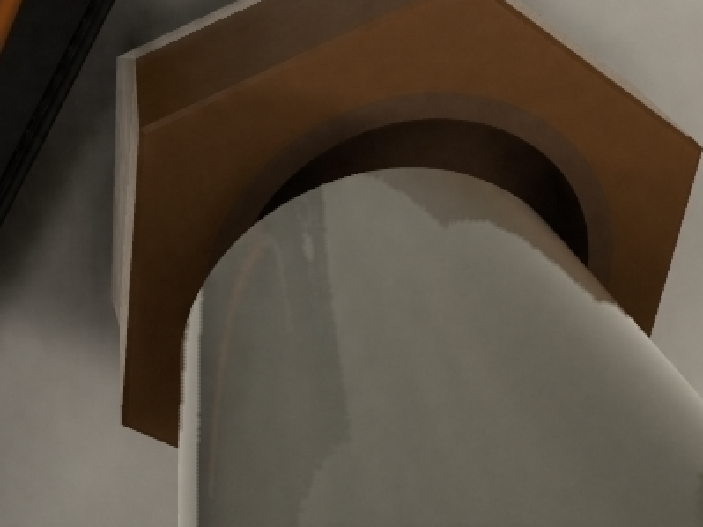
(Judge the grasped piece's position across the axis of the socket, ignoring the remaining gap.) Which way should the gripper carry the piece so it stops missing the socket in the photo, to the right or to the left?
It should carry it to the right.
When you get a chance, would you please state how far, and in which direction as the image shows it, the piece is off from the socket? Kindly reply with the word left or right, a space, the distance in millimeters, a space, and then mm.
left 9.5 mm
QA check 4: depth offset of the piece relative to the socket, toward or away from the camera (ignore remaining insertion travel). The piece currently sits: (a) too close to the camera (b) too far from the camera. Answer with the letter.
a
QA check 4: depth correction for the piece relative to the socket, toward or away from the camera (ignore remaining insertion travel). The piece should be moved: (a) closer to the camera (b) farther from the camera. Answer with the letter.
b
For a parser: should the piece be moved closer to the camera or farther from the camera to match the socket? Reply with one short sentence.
It should be moved farther from the camera.
